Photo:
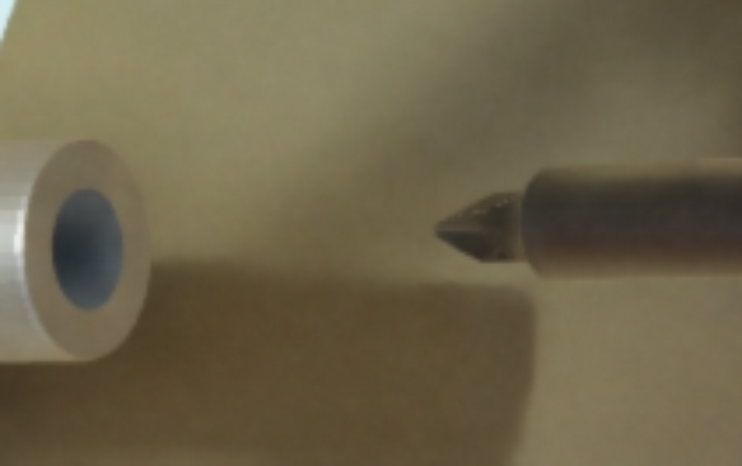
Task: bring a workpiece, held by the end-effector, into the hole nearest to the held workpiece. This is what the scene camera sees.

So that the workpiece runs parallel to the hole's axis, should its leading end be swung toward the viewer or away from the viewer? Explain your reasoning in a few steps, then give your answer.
If it were straight, the workpiece would be seen about 58° from end-on
It's seen about 54° from end-on
Its back end leans 58 - 54 = 4° toward the viewer, so its leading end points away from the viewer
Final answer: toward
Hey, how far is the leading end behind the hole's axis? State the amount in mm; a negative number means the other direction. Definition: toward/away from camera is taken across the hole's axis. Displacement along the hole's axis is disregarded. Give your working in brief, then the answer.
Leading end at (437, 229), hole at (87, 249)
Gap along the axis ≈ 29.8 mm
Pushed straight in, it lands at (139, 237)
Its miss has a component of 52.0 px away from the viewer
Scale that way ≈ 6.87 px/mm
Offset = 52.0 / 6.87 = 7.6 mm
Final answer: 7.6
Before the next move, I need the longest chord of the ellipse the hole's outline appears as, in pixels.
122 px
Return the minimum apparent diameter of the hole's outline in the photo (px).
71 px
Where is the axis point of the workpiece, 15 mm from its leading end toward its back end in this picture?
(588, 223)
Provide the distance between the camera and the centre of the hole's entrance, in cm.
42.6 cm
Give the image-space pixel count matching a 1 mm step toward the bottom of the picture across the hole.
11.9
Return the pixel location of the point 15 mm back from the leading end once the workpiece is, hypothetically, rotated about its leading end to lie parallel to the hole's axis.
(595, 225)
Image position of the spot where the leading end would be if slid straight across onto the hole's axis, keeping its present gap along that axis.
(387, 241)
